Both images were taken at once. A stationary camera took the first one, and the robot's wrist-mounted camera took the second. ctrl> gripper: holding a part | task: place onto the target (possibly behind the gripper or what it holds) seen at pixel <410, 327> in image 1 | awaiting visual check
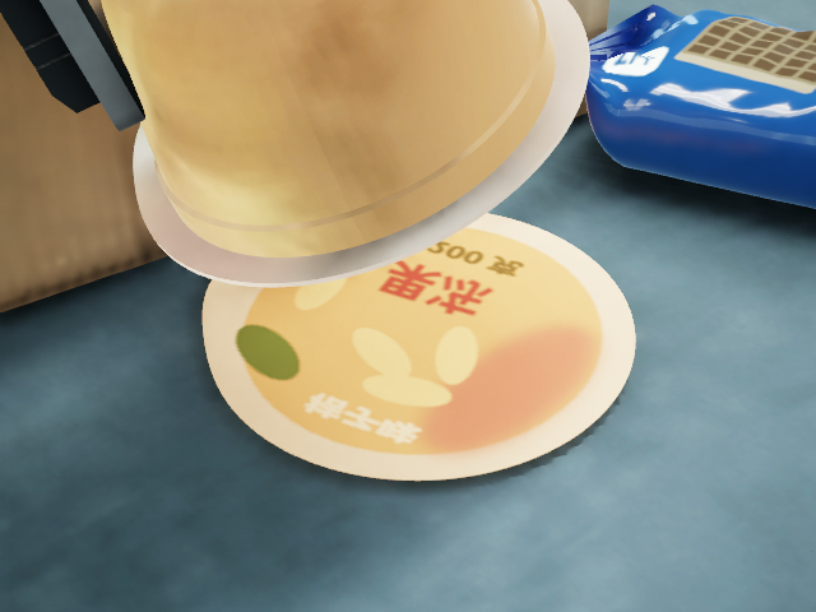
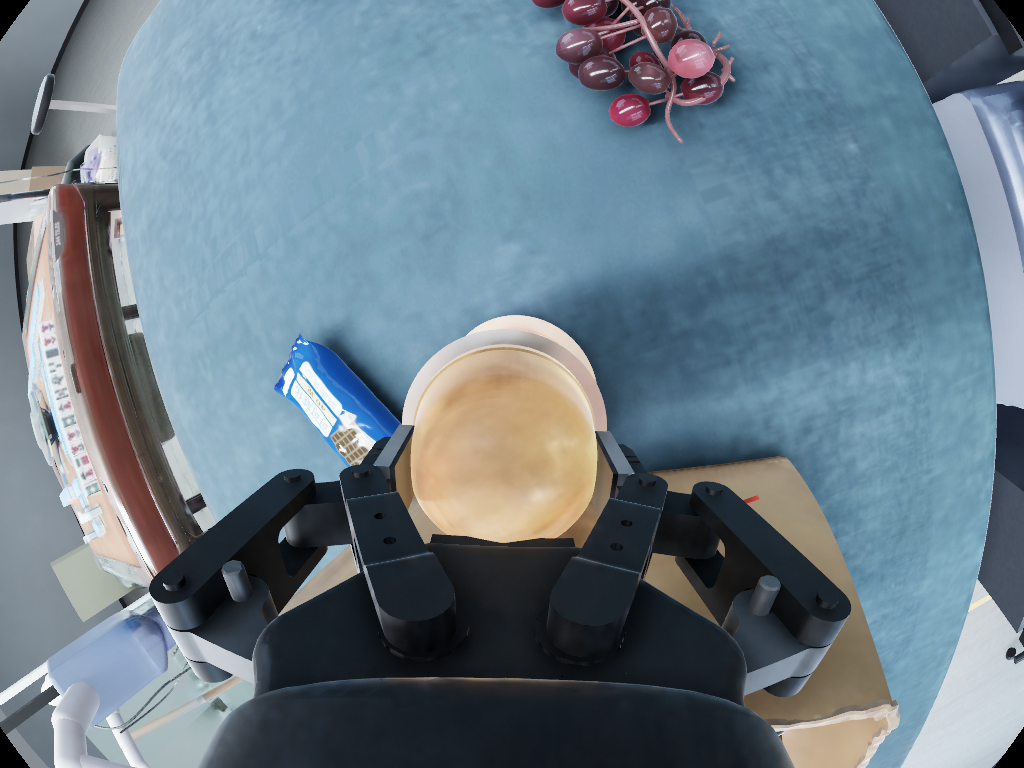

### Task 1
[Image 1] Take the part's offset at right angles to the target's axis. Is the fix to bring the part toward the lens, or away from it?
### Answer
Away from the lens, 2.5 mm.
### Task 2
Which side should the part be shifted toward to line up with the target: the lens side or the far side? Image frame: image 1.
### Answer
the far side
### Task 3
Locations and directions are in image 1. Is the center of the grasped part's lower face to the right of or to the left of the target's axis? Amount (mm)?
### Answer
Left, 10.5 mm
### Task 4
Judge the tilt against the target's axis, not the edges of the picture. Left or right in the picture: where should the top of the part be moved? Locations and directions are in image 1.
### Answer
Right
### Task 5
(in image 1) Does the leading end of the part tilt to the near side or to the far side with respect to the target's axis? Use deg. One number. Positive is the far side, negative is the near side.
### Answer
5
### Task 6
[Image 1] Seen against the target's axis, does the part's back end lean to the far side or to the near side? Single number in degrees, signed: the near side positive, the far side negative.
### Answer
5
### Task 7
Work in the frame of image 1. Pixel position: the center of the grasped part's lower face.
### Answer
(346, 113)
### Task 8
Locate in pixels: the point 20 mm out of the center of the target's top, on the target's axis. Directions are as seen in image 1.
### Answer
(407, 249)
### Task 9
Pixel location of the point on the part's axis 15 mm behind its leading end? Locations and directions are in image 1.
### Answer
(316, 49)
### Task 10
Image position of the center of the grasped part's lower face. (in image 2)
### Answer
(508, 436)
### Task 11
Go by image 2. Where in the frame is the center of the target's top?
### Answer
(521, 398)
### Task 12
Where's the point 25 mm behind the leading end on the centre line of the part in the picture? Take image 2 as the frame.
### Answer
(509, 462)
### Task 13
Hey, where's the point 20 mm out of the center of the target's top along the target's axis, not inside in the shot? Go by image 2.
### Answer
(509, 409)
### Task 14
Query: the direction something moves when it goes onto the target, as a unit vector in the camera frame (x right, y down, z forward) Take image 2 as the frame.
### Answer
[0.31, -0.24, 0.92]
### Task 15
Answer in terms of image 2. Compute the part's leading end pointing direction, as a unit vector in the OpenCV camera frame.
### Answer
[-0.01, -0.26, 0.96]
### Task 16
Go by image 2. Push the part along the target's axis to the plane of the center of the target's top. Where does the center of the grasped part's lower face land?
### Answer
(540, 401)
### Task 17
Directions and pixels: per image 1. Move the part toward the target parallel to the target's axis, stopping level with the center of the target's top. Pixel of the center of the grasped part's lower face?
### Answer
(359, 337)
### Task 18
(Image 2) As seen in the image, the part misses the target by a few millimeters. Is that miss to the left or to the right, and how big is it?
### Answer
To the right, 10.7 mm
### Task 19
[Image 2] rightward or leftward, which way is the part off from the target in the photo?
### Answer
rightward
